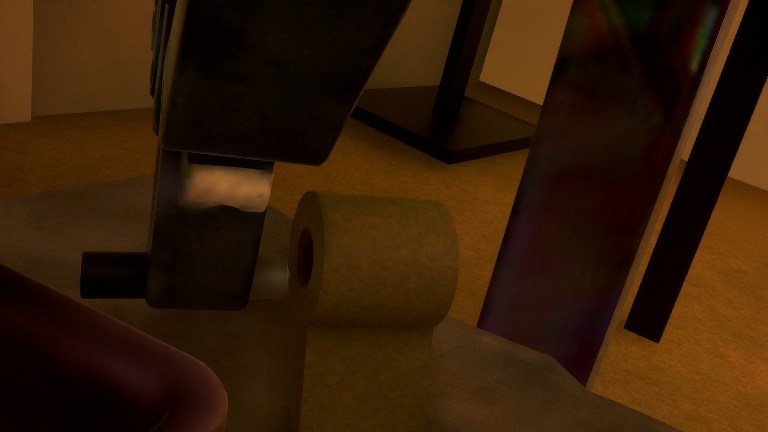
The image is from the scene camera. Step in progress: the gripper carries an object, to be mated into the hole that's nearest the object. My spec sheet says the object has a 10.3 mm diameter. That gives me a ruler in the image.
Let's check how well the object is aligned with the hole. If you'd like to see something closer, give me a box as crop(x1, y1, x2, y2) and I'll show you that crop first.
crop(200, 170, 380, 350)
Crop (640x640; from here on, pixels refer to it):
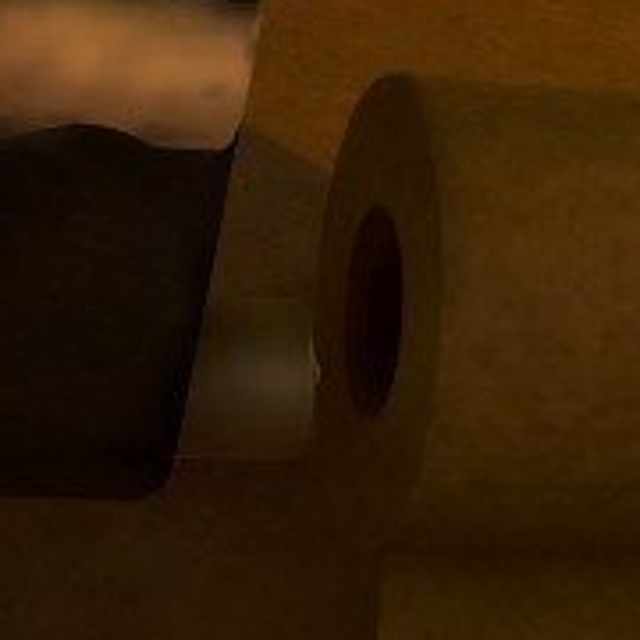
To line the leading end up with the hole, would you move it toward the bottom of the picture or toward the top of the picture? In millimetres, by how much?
Up, 4.4 mm
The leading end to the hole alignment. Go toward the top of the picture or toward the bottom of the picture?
Up
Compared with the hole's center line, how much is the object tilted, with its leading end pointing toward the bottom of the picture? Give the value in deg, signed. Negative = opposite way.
-1
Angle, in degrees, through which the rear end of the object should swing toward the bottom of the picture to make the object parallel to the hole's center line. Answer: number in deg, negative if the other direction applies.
-1
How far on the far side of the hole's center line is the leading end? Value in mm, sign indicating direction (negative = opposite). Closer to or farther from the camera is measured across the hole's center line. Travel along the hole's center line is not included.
0.0
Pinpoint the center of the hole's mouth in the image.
[372, 312]
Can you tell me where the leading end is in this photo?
[312, 378]
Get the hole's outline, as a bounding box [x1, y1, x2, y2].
[343, 204, 403, 422]
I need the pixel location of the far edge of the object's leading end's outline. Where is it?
[295, 376]
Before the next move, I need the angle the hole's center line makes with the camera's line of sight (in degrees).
75°
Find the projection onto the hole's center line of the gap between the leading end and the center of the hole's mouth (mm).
3.8 mm
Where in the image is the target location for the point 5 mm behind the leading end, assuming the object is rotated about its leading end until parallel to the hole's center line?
[237, 375]
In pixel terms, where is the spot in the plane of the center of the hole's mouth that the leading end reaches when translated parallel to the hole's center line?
[369, 379]
